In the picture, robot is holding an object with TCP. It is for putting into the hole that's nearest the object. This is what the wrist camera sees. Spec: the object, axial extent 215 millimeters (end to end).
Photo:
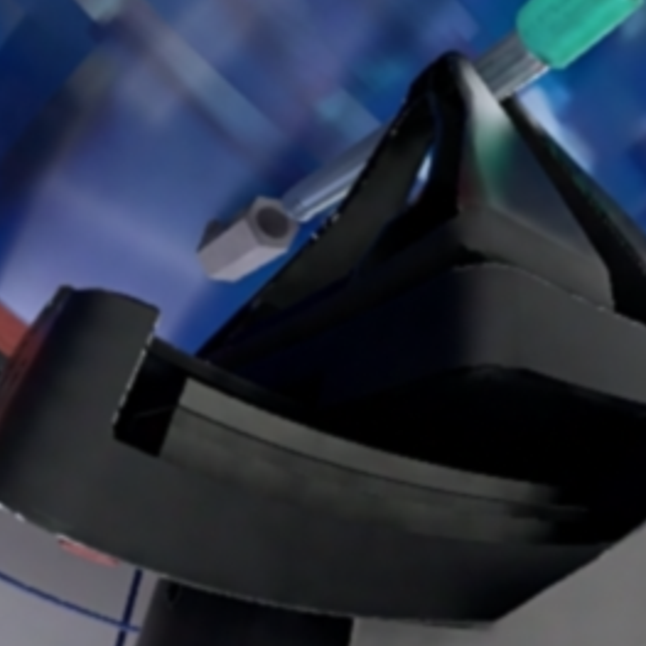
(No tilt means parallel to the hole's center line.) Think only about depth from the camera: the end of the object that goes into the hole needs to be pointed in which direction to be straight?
Toward the camera
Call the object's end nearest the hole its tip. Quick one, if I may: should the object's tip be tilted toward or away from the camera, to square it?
Toward
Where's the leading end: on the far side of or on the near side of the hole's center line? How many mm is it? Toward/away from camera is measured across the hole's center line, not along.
4.6 mm to the near side
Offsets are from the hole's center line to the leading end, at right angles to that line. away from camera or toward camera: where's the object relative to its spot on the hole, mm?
toward camera, 4.6 mm
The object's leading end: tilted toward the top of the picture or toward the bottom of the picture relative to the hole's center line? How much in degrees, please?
2 deg up
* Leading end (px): [294, 207]
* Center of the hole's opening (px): [272, 222]
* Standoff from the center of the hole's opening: 21.3 mm
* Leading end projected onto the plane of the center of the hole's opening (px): [263, 229]
